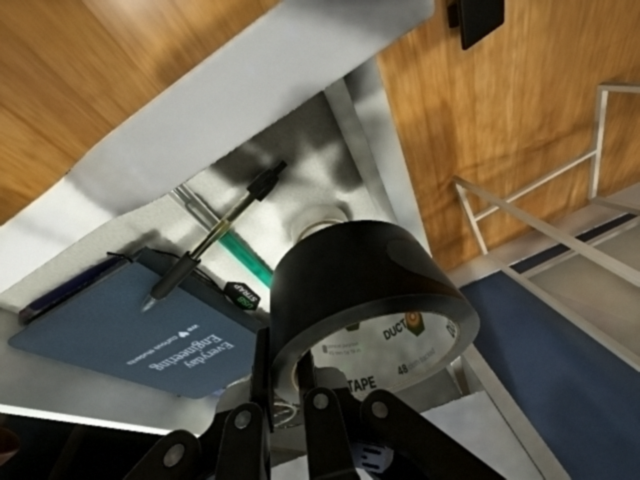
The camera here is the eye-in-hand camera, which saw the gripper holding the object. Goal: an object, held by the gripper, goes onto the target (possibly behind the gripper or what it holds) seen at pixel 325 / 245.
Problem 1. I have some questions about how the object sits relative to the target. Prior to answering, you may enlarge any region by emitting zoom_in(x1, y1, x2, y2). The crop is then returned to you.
zoom_in(230, 140, 490, 400)
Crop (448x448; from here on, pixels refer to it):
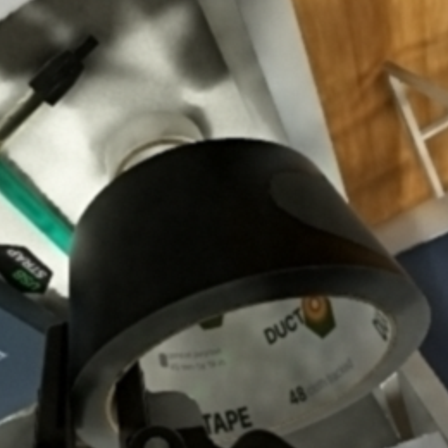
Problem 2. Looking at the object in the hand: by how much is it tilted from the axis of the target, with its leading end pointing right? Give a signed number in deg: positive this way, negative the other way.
1
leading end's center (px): [204, 246]
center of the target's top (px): [163, 182]
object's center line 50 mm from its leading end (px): [254, 387]
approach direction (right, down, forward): [-0.19, -0.61, 0.77]
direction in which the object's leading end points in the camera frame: [-0.17, -0.62, 0.77]
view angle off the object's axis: 52 degrees
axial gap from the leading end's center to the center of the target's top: 39.1 mm
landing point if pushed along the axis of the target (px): [179, 180]
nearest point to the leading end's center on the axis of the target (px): [185, 249]
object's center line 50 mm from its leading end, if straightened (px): [256, 386]
